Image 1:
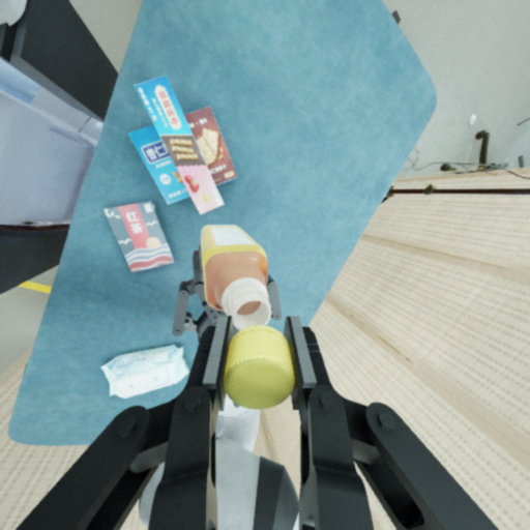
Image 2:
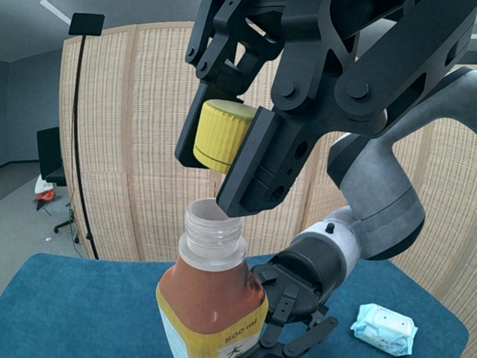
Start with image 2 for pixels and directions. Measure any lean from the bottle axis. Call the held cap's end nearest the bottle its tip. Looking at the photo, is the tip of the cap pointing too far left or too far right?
It's pointing too far left.
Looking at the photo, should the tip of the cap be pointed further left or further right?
It should be pointed further right.
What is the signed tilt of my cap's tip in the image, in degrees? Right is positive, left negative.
-9.2°
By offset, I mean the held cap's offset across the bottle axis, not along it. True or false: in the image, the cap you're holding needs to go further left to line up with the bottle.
True
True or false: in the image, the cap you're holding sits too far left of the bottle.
False
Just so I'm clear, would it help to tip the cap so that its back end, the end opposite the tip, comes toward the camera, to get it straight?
No
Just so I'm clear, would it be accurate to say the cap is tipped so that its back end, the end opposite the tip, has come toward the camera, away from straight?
Yes
